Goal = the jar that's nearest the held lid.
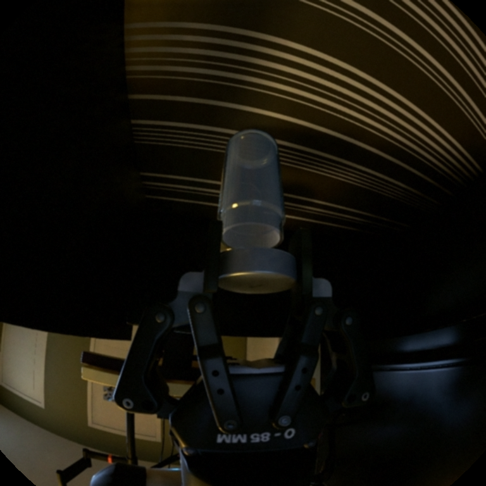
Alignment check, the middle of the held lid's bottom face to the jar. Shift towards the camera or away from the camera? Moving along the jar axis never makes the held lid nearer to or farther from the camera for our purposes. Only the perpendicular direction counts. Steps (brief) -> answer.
Leading end at (256, 262), jar at (251, 223)
Gap along the axis ≈ 28.0 mm
Pushed straight on, it lands at (256, 220)
Its miss has a component of 2.9 px towards the camera
Scale that way ≈ 0.85 px/mm
Offset = 2.9 / 0.85 = 3.4 mm
Answer: away
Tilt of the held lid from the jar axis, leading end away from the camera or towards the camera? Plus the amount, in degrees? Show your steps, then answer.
Leading end at (256, 262)
10 mm back along its center line: (256, 280)
If it were straight, that would be at (256, 280)
The difference has a component of 0.1 px away from the camera
At about 0.53 px/mm, that's 0.1 / 0.53 = 0.2 mm
Its rear end leans asin(0.2 / 10) = 1° that way, so its leading end points towards the camera
Answer: 1° towards
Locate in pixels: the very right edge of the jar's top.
(284, 223)
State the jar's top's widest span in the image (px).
67
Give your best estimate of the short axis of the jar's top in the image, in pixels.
35
